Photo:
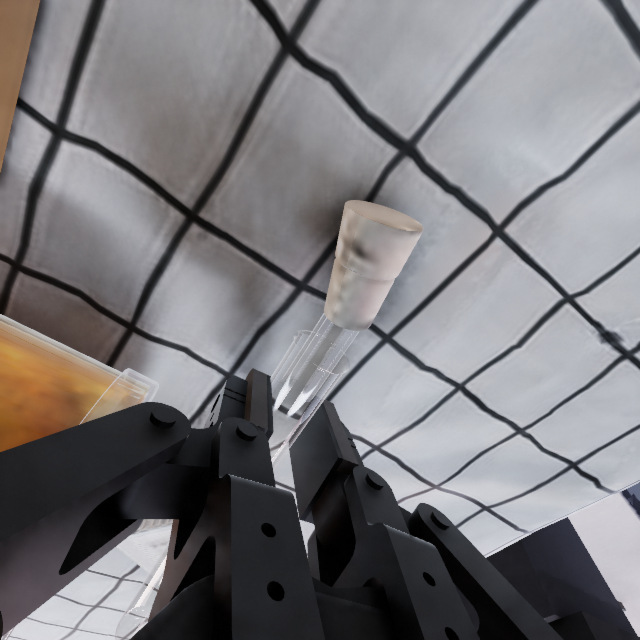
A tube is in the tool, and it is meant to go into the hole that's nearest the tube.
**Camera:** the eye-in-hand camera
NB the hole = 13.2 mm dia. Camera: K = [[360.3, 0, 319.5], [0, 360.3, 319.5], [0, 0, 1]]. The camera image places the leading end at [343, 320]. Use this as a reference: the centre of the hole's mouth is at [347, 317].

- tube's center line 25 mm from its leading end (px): [303, 378]
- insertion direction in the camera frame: [0.26, -0.82, -0.50]
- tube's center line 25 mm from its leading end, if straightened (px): [321, 380]
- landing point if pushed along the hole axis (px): [345, 313]
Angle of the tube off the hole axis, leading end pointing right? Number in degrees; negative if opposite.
13
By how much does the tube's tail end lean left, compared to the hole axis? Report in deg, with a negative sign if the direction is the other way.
13
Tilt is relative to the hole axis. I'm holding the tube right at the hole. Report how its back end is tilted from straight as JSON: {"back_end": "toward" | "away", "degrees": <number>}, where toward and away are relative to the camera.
{"back_end": "toward", "degrees": 9}
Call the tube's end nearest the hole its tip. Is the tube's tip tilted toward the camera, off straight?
No.
